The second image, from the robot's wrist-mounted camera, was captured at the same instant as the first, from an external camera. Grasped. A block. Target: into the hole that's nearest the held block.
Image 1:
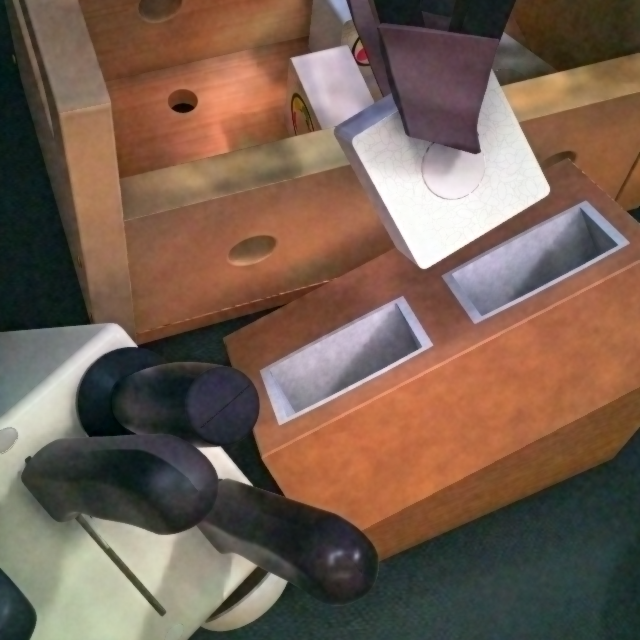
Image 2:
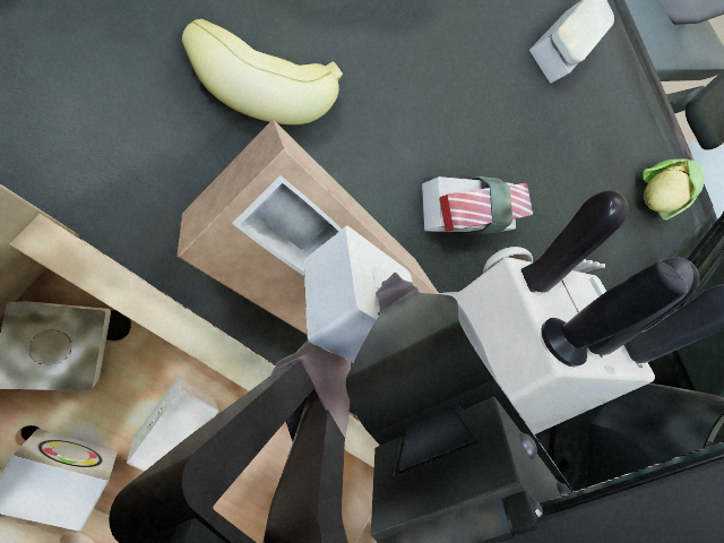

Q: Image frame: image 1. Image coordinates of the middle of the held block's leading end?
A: (473, 223)
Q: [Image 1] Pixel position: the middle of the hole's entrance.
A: (532, 260)
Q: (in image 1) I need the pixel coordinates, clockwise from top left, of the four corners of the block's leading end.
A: (399, 253), (521, 179), (552, 192), (421, 271)
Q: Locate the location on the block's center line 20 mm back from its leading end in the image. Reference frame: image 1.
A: (437, 155)
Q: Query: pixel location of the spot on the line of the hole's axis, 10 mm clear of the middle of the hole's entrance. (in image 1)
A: (521, 231)
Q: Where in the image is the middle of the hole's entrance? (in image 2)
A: (297, 233)
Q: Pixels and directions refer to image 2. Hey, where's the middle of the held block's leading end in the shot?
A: (359, 264)
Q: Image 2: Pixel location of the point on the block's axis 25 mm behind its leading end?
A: (367, 316)
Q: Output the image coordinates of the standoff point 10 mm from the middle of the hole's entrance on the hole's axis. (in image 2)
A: (301, 245)
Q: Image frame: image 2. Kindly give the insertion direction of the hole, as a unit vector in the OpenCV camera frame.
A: [-0.28, -0.57, 0.77]
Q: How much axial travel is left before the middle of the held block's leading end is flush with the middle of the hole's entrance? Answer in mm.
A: 28.3 mm
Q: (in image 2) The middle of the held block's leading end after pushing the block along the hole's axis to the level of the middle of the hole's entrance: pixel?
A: (341, 228)
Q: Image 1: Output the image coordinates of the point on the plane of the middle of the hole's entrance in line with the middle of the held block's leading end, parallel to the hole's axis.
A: (508, 307)
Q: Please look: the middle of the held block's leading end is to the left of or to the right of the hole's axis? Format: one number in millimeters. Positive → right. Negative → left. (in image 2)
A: 18.4
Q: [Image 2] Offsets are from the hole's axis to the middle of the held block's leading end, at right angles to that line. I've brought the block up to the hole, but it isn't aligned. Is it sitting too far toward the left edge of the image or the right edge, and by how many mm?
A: The right edge, 18.4 mm
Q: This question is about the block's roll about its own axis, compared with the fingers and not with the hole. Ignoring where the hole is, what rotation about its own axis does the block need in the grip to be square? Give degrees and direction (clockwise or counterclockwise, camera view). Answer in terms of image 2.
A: 9° clockwise
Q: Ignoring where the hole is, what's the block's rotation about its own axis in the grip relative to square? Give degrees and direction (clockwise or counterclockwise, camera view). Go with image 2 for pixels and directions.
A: 9° counterclockwise
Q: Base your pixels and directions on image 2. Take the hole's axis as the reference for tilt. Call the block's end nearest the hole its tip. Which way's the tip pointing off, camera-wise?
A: Toward the camera.
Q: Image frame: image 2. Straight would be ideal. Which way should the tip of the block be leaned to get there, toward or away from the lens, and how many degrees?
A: Away from the lens, 8°
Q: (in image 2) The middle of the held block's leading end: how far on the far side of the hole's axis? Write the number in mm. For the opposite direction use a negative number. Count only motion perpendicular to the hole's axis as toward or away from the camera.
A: 6.0
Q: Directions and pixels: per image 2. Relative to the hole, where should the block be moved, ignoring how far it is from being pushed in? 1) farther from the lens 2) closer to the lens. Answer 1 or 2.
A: 2
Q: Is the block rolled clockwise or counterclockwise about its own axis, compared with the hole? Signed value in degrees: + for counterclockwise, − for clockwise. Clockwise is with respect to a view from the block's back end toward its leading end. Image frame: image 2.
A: 4
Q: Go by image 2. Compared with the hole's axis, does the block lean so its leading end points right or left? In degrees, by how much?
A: Right, 11 deg
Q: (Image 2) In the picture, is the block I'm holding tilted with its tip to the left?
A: No
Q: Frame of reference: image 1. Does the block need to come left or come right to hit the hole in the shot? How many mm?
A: Right, 10.5 mm
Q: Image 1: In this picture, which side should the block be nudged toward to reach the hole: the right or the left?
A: It should be nudged toward the right.
